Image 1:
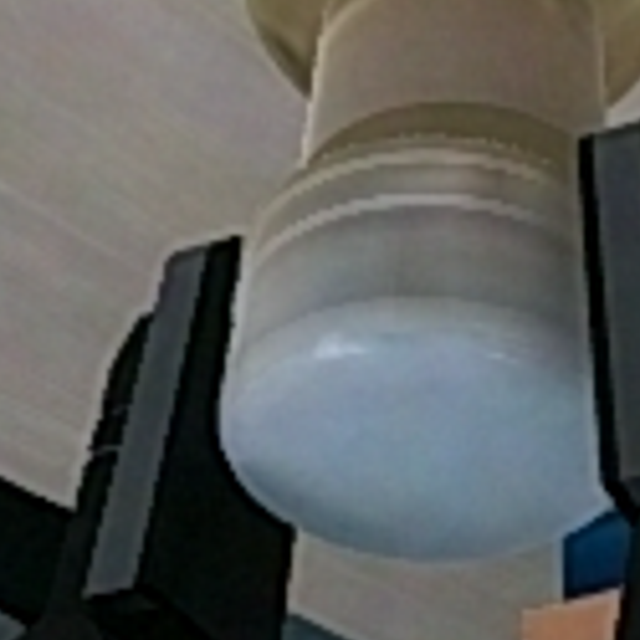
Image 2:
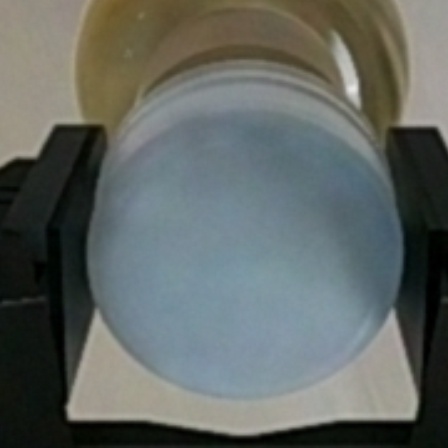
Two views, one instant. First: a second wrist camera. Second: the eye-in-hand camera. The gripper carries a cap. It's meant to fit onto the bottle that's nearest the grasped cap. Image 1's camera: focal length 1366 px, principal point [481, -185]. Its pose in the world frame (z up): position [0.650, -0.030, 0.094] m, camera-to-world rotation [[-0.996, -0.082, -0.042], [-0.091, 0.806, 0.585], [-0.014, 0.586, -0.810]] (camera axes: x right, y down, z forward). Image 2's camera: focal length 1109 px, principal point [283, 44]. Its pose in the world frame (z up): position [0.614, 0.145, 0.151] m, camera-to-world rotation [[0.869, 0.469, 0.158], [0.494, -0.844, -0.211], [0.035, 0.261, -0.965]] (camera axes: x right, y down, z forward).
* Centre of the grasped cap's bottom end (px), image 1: [440, 270]
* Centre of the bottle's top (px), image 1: [454, 210]
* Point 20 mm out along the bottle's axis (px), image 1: [448, 376]
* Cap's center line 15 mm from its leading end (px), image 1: [431, 402]
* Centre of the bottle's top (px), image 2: [243, 159]
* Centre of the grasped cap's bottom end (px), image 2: [245, 198]
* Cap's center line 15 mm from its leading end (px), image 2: [245, 248]
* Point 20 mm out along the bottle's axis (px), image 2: [243, 214]
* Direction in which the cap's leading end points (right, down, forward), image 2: [-0.04, -0.29, 0.96]
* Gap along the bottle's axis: 9.2 mm
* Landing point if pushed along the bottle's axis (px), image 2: [245, 174]
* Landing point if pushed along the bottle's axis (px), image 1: [443, 198]

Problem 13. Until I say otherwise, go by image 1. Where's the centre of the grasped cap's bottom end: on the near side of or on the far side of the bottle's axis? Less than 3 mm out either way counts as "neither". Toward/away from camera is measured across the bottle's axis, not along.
neither

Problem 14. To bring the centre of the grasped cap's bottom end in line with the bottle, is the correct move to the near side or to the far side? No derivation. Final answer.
Far side

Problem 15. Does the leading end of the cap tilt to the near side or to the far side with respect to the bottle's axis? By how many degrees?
Far side, 1°

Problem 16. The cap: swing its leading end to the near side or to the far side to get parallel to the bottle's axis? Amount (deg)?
Near side, 1°
